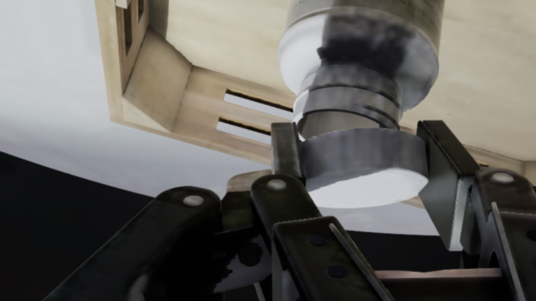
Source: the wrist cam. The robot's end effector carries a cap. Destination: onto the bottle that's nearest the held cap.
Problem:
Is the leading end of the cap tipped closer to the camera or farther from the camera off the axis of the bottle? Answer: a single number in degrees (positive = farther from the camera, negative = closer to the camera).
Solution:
-4
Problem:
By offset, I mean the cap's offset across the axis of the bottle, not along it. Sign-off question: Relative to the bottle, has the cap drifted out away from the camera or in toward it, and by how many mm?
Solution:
In toward the camera, 18 mm
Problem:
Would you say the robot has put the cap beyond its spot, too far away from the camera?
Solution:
No
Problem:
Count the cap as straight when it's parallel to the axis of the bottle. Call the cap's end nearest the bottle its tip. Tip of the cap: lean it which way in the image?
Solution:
Right
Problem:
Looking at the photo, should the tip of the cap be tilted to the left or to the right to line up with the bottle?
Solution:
To the right.
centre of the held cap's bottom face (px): (356, 153)
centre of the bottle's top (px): (343, 135)
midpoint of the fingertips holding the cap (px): (354, 150)
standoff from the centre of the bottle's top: 14 mm
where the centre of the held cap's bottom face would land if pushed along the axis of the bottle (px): (363, 112)
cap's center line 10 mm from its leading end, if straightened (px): (351, 185)
